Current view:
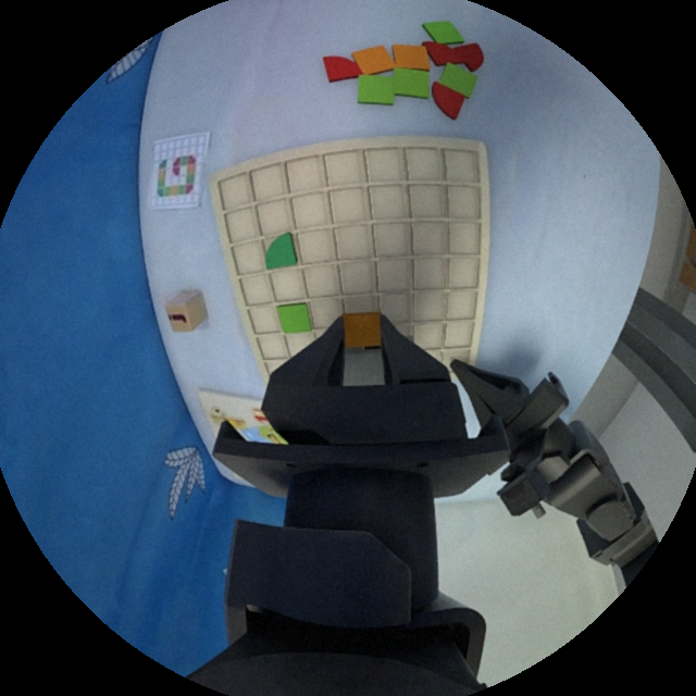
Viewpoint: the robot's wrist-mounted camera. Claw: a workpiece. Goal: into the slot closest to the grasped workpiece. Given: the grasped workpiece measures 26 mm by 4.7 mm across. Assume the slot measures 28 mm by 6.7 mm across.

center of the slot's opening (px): [382, 345]
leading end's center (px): [363, 344]
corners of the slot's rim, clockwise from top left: [363, 343], [400, 341], [401, 347], [363, 349]
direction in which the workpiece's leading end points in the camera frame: [0.11, 0.72, 0.69]
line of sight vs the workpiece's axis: 47°
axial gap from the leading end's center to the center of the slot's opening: 8.2 mm
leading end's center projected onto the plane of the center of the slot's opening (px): [364, 352]
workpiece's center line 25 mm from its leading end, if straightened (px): [360, 315]
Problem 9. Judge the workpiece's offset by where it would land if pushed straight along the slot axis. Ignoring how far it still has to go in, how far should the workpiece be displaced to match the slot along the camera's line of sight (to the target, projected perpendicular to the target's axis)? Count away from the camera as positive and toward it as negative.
+6.0 mm
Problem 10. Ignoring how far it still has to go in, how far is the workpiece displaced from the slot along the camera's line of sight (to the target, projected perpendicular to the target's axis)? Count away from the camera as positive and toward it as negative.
-6.0 mm
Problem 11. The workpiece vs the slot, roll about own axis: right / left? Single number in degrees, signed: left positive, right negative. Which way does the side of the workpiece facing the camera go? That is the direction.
-1
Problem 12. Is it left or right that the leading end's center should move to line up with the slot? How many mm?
right, 13.0 mm
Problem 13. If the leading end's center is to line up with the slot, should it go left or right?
right
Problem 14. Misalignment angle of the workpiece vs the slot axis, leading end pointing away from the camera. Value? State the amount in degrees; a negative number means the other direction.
-1
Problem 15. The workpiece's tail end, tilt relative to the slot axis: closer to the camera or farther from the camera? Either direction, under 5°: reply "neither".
neither
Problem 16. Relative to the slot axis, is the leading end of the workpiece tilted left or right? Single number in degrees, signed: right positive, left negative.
-1
